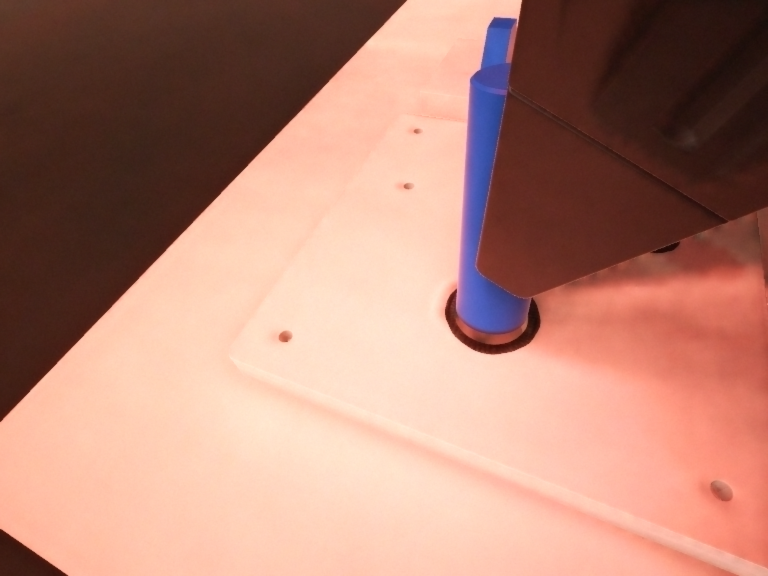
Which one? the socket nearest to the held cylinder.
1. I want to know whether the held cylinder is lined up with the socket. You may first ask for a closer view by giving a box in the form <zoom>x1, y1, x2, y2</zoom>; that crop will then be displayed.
<zoom>410, 240, 580, 410</zoom>
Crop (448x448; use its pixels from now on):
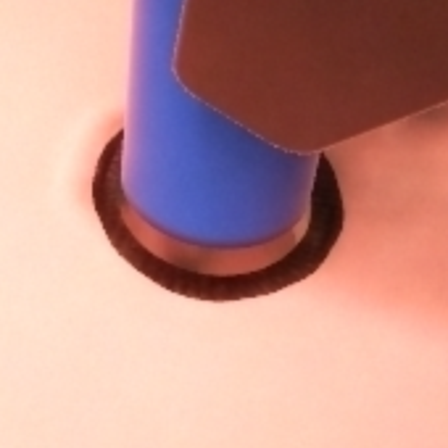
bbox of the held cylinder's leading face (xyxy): [121, 124, 309, 253]
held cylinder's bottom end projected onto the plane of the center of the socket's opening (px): [209, 210]
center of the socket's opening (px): [212, 192]
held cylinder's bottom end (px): [213, 185]
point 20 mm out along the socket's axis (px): [241, 42]
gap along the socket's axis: 3.9 mm

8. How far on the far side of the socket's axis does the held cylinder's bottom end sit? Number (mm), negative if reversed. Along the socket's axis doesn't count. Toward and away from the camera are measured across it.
-2.0

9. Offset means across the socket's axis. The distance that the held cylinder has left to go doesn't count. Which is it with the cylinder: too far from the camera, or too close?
Too close to the camera, 2.0 mm.
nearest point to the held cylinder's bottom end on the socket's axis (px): [217, 167]
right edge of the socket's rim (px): [312, 211]

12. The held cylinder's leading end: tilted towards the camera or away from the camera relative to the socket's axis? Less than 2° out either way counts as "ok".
towards
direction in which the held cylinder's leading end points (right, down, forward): [0.07, 0.75, 0.66]
